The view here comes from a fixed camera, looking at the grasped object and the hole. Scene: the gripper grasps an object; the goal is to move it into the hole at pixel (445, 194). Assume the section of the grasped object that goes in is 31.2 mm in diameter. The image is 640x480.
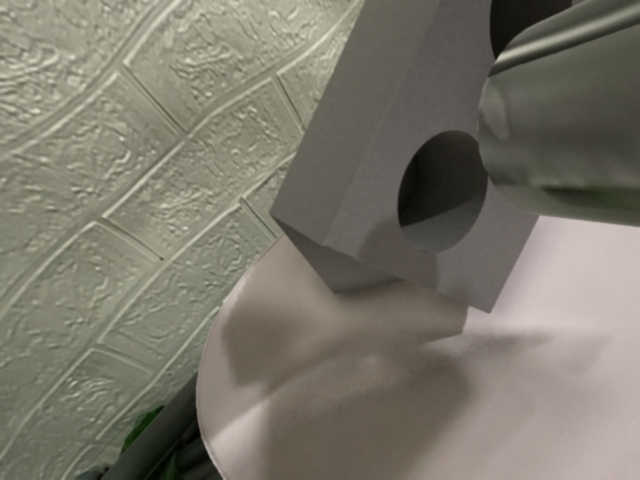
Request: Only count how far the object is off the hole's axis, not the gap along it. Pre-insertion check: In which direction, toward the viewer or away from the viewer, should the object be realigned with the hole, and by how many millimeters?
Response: Away from the viewer, 12.7 mm
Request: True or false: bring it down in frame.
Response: True
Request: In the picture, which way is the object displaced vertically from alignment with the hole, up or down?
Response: Up
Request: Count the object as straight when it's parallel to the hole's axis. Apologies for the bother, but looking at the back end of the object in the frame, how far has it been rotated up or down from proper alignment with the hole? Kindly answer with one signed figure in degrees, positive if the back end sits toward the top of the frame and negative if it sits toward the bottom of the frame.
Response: +7°
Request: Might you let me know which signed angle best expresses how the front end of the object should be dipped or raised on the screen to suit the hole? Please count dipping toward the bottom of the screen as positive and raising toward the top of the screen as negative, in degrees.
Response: -7°
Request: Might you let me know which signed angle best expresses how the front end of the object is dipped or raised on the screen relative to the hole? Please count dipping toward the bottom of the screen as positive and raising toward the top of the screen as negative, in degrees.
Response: +7°
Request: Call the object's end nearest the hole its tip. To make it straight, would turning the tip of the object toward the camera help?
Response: Yes
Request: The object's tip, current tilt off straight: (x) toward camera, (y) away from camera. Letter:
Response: y
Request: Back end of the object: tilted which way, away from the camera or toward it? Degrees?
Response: Toward the camera, 13°
